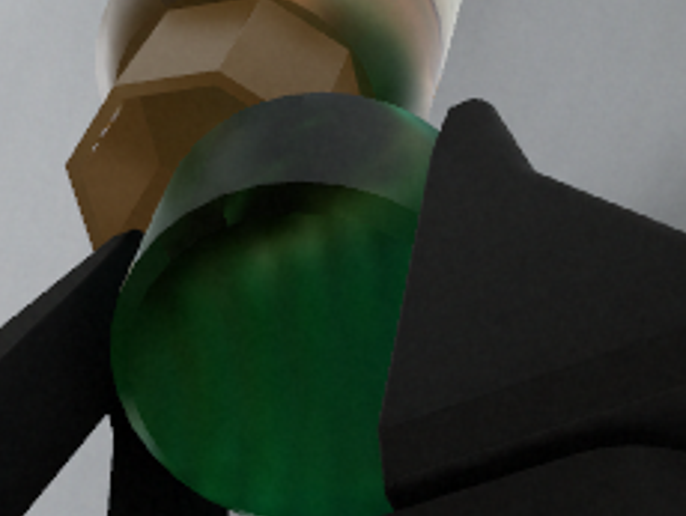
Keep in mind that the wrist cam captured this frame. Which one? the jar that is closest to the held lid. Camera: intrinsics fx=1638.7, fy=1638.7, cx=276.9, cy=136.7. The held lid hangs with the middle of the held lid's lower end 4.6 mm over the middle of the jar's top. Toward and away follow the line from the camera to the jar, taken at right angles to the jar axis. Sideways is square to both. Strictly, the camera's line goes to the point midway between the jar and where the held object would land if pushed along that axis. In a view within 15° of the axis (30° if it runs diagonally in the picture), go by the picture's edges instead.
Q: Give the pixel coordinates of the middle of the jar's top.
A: (200, 198)
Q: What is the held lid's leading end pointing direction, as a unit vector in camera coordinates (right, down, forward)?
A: [0.12, -0.35, 0.93]
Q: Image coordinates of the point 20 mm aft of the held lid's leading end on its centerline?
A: (304, 358)
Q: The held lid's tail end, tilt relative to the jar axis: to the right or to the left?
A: Right
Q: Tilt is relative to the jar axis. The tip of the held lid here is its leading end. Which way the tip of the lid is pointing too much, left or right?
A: It points too much to the left.
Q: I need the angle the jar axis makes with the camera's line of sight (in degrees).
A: 33 deg
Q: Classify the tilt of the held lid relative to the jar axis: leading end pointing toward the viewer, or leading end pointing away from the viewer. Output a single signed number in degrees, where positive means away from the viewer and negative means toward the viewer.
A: 8
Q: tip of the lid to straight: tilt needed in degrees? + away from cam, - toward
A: -8°
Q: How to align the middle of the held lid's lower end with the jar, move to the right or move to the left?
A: Left
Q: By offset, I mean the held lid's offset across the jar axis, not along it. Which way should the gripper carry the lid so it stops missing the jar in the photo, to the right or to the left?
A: It should carry it to the left.
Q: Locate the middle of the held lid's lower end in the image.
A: (328, 253)
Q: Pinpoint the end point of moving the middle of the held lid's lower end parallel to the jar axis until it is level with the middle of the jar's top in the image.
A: (337, 227)
